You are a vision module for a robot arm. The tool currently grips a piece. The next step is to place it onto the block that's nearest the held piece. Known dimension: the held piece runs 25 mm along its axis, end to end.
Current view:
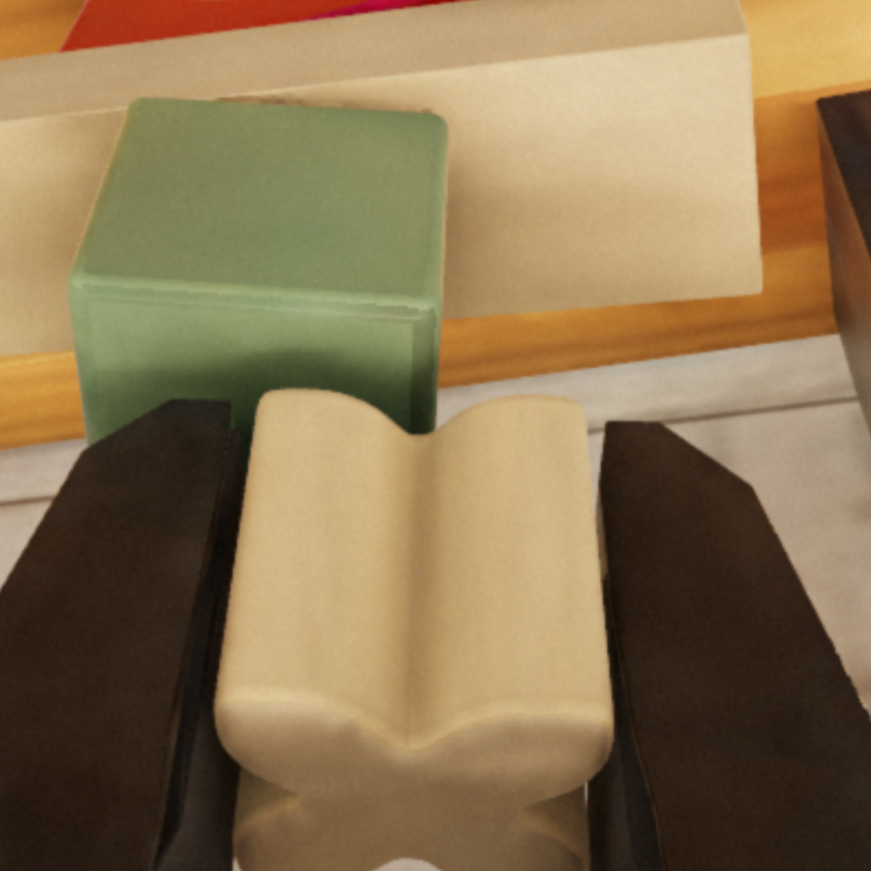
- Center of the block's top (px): (255, 436)
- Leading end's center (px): (418, 489)
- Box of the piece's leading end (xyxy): [254, 376, 588, 589]
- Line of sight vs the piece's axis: 53°
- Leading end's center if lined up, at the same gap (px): (249, 464)
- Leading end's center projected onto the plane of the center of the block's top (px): (419, 460)
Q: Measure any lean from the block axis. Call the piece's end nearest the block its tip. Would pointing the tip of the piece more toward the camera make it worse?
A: Yes
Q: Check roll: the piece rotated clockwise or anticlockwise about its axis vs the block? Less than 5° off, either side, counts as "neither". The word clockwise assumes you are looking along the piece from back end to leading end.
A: neither
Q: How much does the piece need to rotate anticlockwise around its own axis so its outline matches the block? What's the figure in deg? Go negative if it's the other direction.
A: -1
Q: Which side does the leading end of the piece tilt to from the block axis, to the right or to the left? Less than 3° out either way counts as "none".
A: none
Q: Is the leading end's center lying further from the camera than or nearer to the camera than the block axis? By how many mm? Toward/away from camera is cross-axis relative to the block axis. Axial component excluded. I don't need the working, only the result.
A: 0 mm
